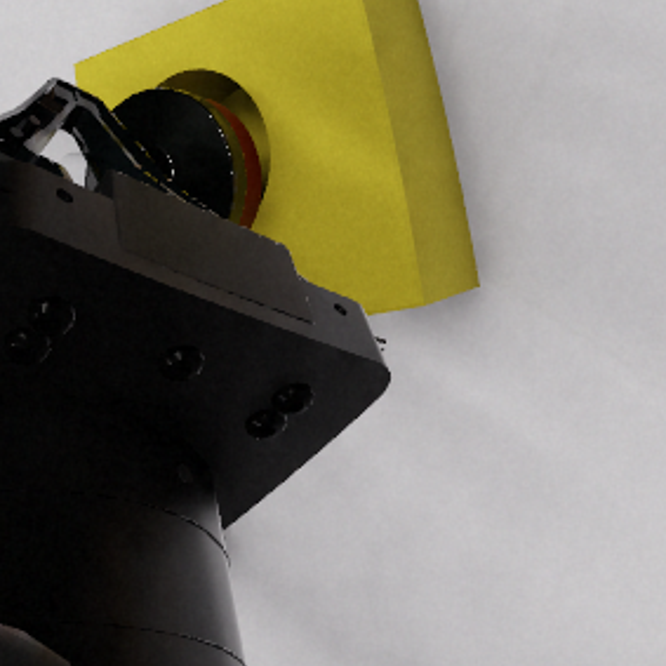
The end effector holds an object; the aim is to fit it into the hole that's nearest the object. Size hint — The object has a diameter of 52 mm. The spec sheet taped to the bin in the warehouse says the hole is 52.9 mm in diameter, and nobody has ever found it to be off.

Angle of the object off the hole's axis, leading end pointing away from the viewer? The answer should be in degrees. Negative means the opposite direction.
1.3

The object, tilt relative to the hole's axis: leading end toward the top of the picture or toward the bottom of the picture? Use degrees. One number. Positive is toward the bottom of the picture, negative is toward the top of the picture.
-0.6

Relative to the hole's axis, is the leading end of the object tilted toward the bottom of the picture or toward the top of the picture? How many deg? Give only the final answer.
0.6 deg up

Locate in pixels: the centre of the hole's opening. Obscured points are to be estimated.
(192, 160)

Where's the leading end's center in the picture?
(188, 182)

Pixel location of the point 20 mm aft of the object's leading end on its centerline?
(144, 182)

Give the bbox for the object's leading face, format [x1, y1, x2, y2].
[123, 97, 262, 268]

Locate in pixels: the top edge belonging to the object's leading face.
(191, 97)

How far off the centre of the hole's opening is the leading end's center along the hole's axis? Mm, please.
0.9 mm

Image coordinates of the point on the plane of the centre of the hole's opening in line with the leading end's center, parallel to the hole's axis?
(190, 183)

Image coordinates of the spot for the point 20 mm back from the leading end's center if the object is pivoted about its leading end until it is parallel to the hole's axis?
(143, 182)

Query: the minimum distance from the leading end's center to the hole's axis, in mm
6.5
